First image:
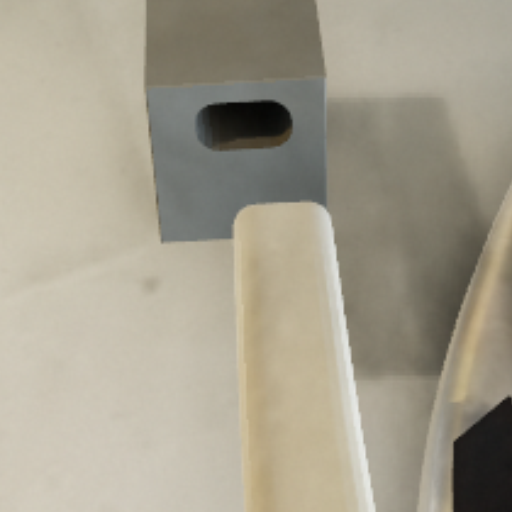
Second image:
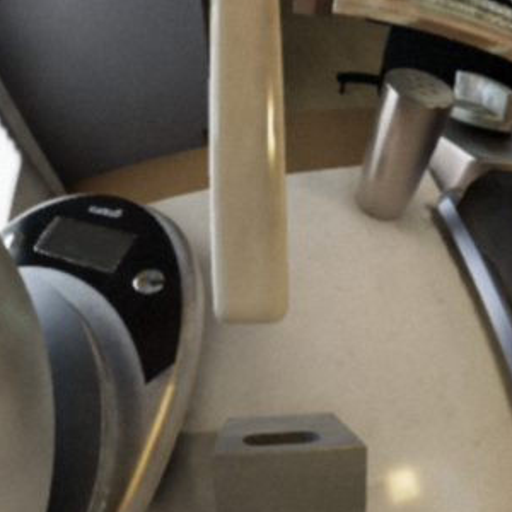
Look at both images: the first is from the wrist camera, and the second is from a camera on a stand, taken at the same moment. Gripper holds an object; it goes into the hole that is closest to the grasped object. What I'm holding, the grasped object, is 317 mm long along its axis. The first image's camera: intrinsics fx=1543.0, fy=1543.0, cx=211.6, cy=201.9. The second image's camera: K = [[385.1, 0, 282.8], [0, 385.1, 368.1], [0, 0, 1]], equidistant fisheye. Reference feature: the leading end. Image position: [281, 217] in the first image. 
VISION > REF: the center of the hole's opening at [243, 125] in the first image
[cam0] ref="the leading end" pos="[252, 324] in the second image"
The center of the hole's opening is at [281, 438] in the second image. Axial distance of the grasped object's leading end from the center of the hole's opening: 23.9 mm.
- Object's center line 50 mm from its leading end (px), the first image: [301, 419]
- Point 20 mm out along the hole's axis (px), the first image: [248, 203]
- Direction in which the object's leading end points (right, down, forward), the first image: [-0.01, -0.50, 0.86]
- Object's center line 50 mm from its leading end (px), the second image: [244, 91]
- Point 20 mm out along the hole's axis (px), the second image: [276, 342]
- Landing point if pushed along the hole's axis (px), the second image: [258, 439]
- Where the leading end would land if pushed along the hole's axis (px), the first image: [272, 123]
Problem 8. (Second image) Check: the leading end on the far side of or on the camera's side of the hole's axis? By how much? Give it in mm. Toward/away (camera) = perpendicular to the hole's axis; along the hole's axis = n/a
0 mm
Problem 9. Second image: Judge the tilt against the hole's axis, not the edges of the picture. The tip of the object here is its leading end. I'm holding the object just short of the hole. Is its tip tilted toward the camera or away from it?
Away from the camera.
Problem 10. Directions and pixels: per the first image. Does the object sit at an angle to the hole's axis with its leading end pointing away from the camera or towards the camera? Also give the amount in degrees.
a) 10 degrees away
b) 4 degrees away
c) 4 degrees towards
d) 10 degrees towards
a
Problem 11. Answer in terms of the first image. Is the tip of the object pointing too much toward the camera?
No
